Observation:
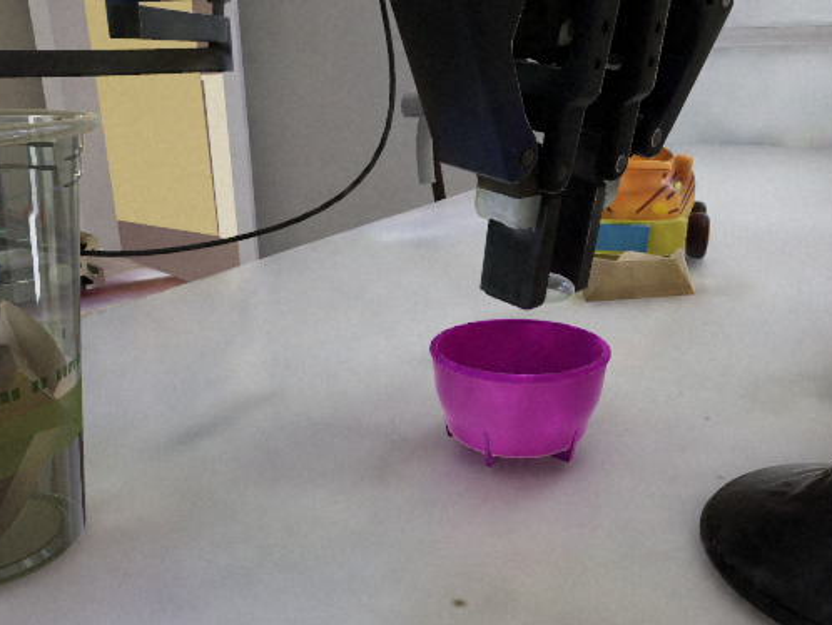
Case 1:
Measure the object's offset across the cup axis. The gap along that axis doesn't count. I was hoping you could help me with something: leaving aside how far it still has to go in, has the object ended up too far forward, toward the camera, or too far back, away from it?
back

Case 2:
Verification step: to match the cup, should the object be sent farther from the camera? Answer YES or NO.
NO

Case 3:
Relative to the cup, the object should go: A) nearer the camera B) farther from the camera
A

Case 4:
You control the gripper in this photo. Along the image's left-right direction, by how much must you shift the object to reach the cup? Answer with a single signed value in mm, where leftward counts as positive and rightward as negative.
+6.7 mm

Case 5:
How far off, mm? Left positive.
-6.7 mm

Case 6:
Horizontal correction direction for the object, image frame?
left
